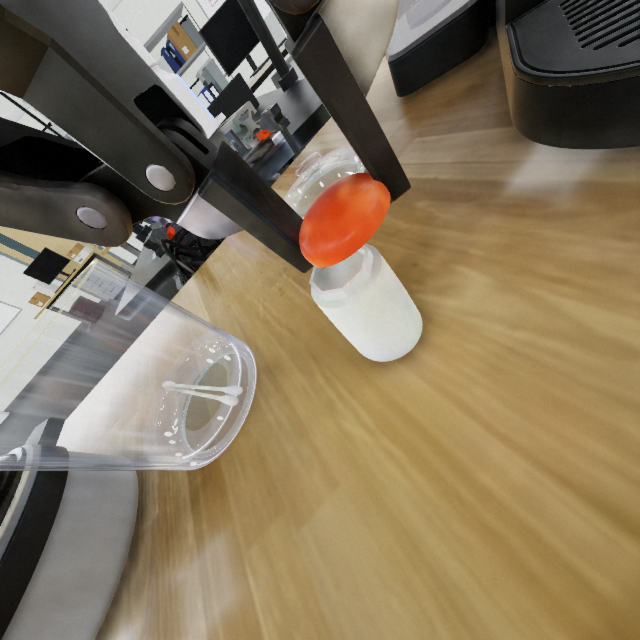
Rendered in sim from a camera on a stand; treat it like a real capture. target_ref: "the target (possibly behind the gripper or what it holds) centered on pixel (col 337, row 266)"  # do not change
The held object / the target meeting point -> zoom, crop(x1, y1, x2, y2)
crop(250, 130, 490, 370)
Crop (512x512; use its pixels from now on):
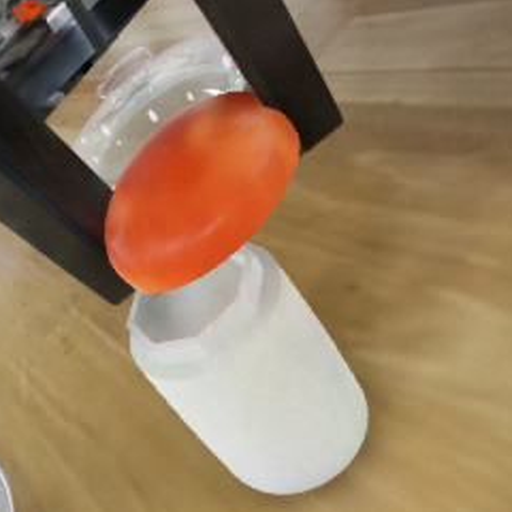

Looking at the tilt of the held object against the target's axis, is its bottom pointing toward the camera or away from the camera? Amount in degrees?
5.7° toward

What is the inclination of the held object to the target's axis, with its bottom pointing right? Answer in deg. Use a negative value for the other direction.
7.0
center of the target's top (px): [186, 291]
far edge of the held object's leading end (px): [177, 175]
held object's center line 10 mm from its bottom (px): [156, 152]
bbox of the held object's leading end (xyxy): [127, 120, 301, 294]
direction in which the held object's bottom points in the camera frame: [0.66, 0.47, 0.59]
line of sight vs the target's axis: 52.4°
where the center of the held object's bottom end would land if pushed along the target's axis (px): [238, 262]
